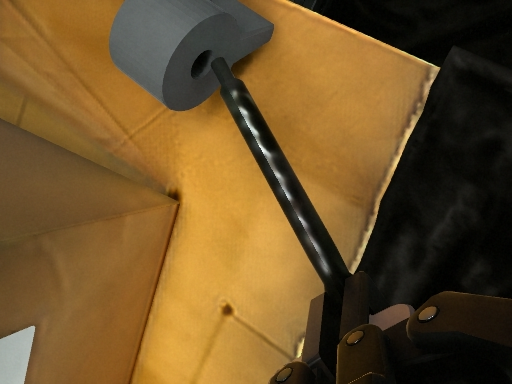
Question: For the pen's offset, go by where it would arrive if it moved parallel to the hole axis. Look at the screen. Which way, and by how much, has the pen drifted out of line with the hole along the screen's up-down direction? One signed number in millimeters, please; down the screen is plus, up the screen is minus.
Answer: -4.0 mm
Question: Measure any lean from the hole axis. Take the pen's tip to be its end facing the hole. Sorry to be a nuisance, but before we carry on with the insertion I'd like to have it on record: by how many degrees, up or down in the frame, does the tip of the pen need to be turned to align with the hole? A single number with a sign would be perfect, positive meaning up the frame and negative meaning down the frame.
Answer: -22°
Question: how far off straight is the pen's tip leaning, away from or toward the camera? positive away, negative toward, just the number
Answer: +7°
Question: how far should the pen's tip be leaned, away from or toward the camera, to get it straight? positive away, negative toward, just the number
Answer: -7°
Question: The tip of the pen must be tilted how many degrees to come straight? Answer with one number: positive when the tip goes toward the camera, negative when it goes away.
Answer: +7°
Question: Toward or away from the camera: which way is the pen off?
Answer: Away from the camera
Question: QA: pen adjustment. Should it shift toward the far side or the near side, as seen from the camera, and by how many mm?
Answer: Near side, 1.8 mm
